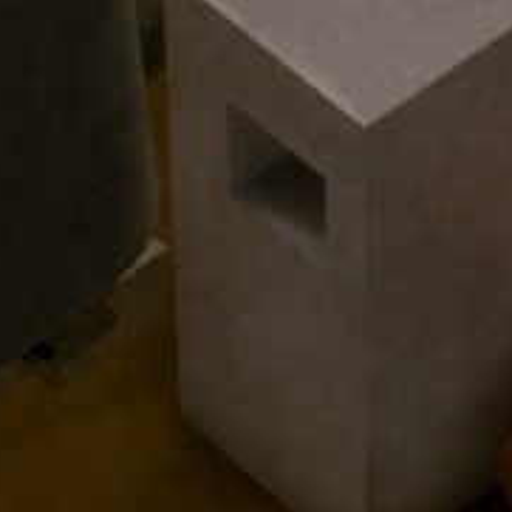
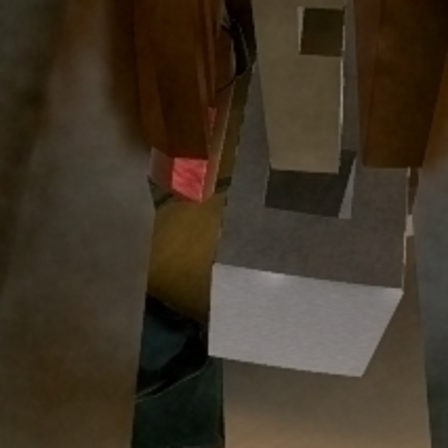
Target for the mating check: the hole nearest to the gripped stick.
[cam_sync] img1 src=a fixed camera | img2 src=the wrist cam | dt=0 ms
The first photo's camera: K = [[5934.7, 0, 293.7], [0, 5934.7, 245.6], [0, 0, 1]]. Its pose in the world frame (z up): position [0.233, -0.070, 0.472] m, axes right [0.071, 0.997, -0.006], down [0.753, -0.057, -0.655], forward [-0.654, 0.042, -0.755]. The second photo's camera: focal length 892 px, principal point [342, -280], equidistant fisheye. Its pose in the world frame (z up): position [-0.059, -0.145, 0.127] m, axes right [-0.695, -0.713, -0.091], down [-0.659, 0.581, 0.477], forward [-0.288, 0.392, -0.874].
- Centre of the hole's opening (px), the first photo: [276, 185]
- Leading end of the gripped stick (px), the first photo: [129, 259]
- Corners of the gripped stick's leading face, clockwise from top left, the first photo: [95, 200], [168, 247], [163, 318], [91, 272]
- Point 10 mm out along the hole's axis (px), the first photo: [198, 239]
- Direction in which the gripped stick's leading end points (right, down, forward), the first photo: [0.66, -0.46, 0.60]
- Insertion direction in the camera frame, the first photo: [0.74, -0.51, 0.44]
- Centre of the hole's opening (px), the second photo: [310, 178]
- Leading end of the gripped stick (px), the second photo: [307, 143]
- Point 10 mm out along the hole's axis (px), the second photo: [317, 146]
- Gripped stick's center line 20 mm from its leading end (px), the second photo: [304, 75]
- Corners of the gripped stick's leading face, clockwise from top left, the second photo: [277, 114], [342, 118], [338, 173], [271, 168]
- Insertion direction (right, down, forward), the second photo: [-0.13, 0.86, 0.49]
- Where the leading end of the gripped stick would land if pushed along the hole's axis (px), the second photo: [294, 210]
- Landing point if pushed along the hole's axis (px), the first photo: [289, 151]
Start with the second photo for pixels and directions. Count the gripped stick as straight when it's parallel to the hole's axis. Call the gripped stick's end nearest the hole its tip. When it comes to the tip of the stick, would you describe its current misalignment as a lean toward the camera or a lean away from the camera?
Away
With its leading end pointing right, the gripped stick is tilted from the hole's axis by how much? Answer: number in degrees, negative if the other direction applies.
5
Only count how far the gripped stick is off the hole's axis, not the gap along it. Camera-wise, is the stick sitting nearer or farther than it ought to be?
nearer
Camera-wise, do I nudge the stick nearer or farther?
farther
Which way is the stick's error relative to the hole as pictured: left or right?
Left
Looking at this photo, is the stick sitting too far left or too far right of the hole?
It's sitting too far left.
